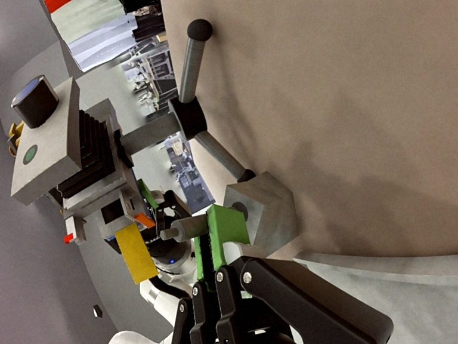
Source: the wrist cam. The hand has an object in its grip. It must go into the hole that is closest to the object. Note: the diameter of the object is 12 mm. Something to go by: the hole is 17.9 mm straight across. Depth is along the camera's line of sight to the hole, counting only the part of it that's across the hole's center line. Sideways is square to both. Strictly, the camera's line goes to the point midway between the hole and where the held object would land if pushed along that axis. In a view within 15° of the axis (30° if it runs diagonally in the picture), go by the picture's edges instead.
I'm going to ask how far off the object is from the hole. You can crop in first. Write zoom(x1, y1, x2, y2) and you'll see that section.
zoom(200, 160, 300, 260)
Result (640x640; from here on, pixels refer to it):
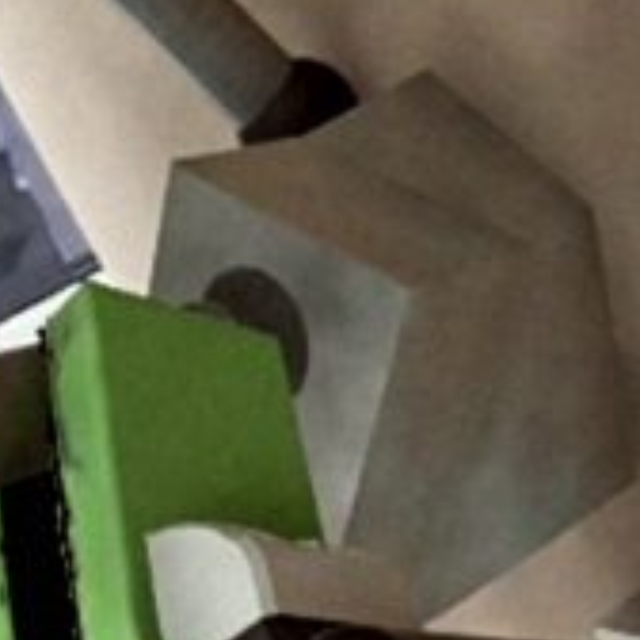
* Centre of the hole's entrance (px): [252, 339]
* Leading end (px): [257, 337]
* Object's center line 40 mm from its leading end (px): [16, 412]
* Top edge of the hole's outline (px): [228, 268]
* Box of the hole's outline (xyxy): [198, 265, 309, 412]
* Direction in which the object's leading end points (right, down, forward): [0.60, -0.02, 0.80]
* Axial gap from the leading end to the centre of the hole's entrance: 1.8 mm
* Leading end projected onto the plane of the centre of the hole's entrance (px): [267, 333]
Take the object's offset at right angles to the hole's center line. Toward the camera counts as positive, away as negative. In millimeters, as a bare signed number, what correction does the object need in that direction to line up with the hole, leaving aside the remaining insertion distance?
-2.8
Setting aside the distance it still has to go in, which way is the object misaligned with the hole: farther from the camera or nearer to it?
Nearer
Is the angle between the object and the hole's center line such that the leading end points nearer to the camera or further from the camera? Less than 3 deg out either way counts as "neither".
Further
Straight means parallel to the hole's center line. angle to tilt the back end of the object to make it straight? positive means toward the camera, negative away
-9°
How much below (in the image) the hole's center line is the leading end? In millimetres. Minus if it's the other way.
0.0
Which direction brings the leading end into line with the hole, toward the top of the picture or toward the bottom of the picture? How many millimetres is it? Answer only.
0.0 mm
